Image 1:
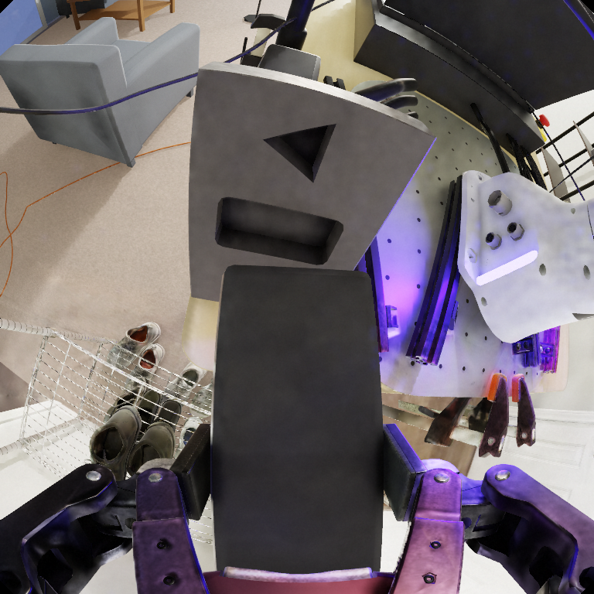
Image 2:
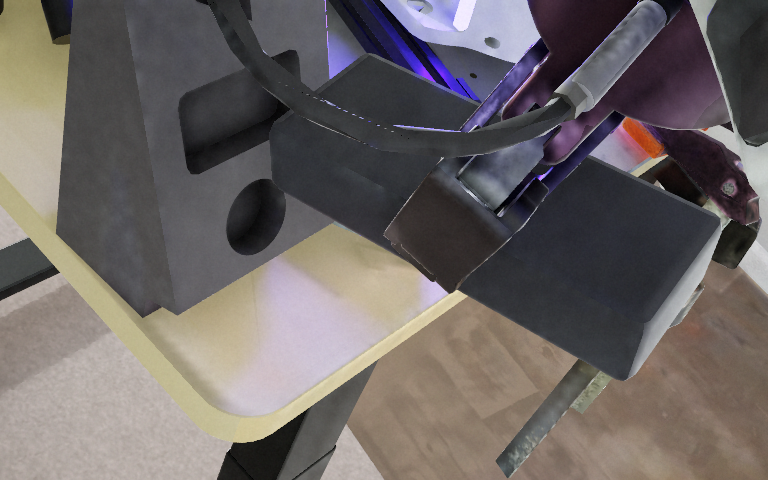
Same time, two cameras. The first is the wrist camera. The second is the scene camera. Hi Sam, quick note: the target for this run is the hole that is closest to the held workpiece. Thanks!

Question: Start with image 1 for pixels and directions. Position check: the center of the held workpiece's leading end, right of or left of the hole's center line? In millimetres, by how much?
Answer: Right, 11.1 mm
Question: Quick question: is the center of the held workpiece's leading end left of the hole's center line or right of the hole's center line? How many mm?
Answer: Right, 11.1 mm
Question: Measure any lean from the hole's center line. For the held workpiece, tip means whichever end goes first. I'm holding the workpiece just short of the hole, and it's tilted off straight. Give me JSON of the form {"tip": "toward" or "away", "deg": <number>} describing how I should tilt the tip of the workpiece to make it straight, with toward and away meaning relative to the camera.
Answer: {"tip": "away", "deg": 12}
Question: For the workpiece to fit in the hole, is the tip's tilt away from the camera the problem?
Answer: No
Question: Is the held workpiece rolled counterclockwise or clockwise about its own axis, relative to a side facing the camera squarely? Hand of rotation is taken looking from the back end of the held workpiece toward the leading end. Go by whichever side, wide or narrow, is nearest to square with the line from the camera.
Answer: Clockwise
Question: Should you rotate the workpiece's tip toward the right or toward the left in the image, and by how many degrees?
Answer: Toward the right, 2°
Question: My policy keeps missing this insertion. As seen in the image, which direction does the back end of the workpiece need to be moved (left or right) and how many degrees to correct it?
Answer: Left, 2 degrees
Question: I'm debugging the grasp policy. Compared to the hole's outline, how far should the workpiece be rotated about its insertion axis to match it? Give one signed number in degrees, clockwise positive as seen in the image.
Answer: 9°
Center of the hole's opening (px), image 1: (277, 233)
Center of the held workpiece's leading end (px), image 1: (295, 280)
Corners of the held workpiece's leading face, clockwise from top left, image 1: (225, 261), (369, 268), (350, 296), (232, 291)
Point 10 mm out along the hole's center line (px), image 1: (275, 246)
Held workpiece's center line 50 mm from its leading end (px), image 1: (296, 389)
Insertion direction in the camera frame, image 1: [0.02, -0.82, 0.58]
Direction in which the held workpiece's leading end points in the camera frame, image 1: [0.00, -0.92, 0.40]
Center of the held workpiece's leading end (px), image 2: (318, 115)
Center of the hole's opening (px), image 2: (244, 110)
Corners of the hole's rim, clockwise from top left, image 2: (176, 96), (298, 45), (304, 122), (188, 179)
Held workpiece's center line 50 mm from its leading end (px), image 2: (418, 167)
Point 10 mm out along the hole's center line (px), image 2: (261, 116)
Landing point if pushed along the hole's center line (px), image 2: (262, 96)
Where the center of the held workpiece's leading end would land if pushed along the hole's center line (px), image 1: (297, 234)
